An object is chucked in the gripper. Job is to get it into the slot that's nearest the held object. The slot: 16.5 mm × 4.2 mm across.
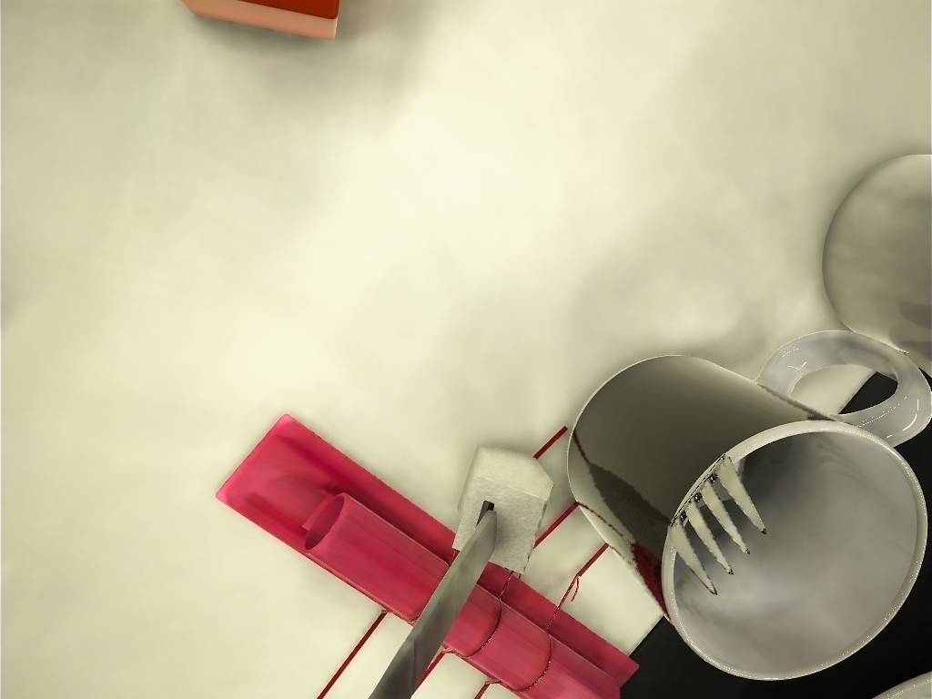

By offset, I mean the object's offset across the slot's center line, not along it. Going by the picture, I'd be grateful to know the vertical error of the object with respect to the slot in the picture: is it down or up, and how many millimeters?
Down, 1.7 mm
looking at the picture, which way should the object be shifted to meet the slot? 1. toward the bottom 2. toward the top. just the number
2
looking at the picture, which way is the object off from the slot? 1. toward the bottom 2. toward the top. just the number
1
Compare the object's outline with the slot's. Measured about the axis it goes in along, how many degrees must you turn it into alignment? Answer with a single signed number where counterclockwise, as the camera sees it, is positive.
-14 degrees
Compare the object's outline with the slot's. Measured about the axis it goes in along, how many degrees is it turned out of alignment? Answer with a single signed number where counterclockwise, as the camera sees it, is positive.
+14 degrees
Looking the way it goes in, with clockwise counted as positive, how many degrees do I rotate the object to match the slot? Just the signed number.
+14
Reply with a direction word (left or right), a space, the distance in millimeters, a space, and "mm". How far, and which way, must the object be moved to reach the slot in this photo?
left 3.5 mm
